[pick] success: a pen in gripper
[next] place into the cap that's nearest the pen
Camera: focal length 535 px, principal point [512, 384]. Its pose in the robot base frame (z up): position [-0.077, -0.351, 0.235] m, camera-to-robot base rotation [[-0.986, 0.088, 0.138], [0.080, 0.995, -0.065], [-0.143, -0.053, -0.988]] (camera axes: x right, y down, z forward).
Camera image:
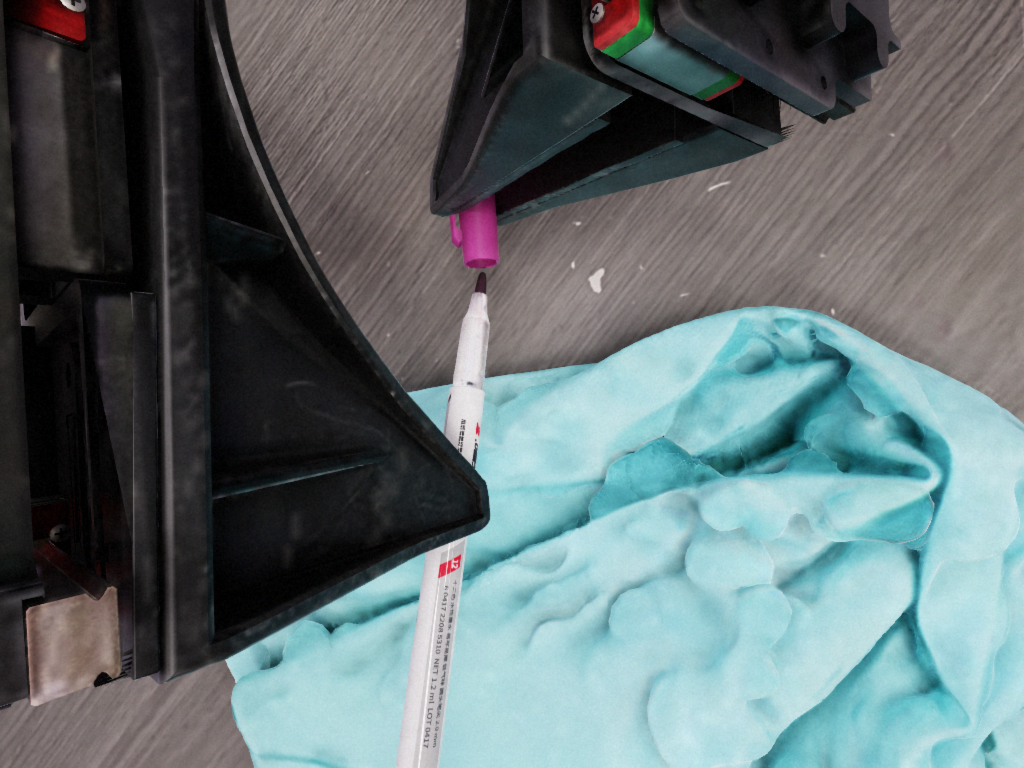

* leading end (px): [482, 272]
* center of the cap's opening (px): [481, 263]
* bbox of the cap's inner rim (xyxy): [466, 259, 496, 268]
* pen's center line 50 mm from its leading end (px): [461, 438]
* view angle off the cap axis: 74.1 degrees
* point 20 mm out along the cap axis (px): [486, 330]
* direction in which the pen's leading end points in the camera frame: [0.11, -0.96, 0.25]
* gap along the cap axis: 2.7 mm
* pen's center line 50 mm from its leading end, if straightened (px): [496, 440]
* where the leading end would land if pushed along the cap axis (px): [482, 263]
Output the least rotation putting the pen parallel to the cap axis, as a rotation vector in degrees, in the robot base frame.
[-13, 0, 9]
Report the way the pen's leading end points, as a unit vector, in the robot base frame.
[-0.16, -0.97, -0.21]
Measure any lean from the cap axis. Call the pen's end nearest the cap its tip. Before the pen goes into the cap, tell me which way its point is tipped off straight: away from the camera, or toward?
Away
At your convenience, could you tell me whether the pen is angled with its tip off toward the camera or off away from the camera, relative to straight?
Away
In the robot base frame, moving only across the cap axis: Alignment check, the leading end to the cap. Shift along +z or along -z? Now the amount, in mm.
-z, 0.3 mm
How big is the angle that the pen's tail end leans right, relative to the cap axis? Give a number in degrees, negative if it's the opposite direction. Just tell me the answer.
-11.1
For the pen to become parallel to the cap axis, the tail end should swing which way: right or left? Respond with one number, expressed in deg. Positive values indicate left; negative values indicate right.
-11.1
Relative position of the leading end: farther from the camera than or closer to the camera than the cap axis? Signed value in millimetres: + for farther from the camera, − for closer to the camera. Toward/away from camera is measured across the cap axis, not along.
-0.3
